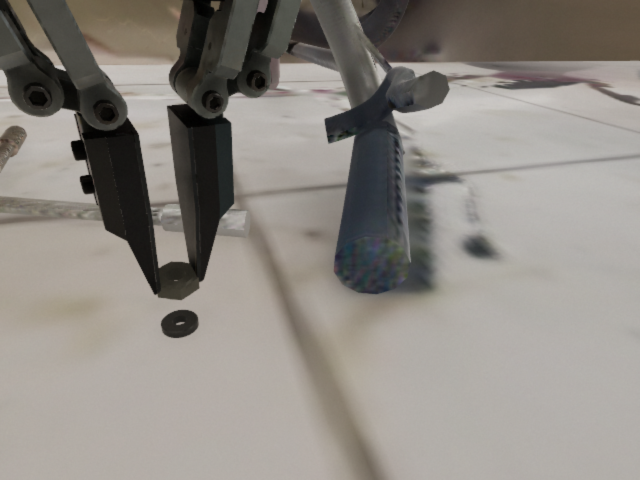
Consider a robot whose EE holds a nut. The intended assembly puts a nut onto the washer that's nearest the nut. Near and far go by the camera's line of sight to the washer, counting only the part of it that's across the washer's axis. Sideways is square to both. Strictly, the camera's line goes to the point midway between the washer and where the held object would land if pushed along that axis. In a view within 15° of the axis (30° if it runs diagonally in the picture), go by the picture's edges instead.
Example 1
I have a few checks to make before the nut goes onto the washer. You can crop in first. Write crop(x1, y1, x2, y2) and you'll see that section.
crop(120, 260, 220, 360)
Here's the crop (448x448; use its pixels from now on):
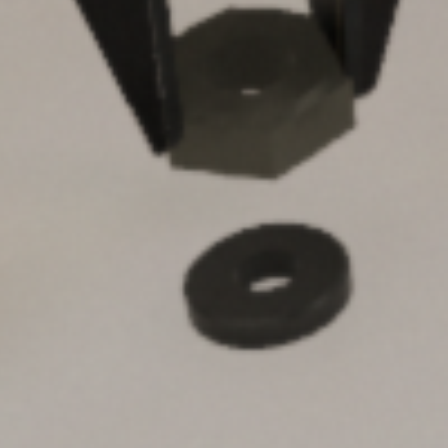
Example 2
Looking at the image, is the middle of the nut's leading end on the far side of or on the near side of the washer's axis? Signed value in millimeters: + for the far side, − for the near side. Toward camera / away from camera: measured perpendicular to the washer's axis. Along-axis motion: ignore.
2.9
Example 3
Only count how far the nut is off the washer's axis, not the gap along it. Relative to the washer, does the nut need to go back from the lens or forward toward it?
Forward toward the lens, 2.9 mm.
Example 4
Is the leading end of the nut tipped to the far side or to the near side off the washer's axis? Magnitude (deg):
Far side, 7 degrees
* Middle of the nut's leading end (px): [256, 122]
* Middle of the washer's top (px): [266, 269]
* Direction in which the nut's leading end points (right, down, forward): [-0.09, 0.82, 0.57]
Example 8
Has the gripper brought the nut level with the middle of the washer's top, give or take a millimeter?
No
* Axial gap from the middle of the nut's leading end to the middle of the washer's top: 12.4 mm
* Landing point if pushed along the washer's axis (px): [275, 245]
